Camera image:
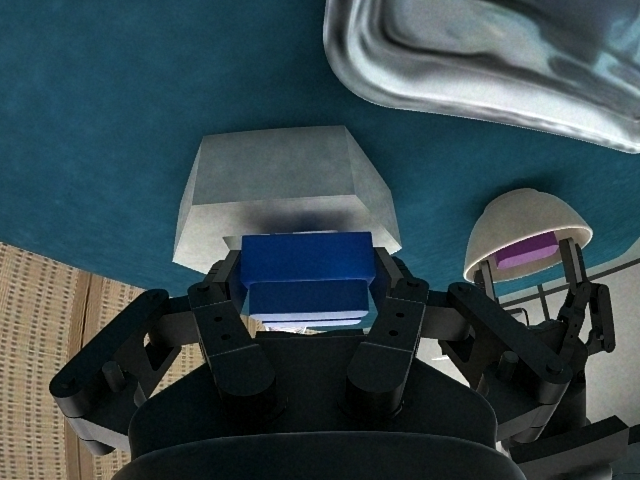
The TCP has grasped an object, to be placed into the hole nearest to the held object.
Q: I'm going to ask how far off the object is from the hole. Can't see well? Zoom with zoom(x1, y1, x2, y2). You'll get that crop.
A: zoom(140, 90, 530, 480)
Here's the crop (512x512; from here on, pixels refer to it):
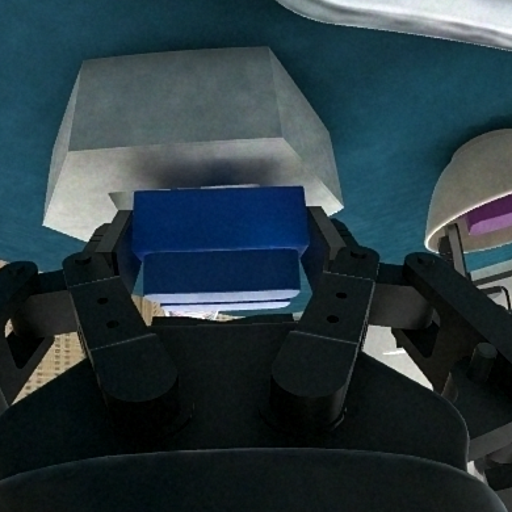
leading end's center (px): [220, 215]
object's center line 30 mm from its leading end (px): [222, 286]
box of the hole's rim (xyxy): [107, 183, 259, 244]
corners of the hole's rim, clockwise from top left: [107, 192], [259, 183], [252, 237], [138, 244]
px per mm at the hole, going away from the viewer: 0.8
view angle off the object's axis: 71°
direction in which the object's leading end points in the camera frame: [-0.04, -0.93, 0.36]
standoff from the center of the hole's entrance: 9 mm
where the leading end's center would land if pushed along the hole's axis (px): [219, 194]
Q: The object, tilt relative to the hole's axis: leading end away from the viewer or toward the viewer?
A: toward
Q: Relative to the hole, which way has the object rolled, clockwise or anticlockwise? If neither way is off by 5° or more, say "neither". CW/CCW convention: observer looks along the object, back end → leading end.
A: neither
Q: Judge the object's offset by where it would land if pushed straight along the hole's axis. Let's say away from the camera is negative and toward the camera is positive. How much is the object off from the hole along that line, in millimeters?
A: +25 mm
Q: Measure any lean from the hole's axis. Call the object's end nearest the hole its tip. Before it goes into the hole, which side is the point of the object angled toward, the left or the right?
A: It's angled toward the right.
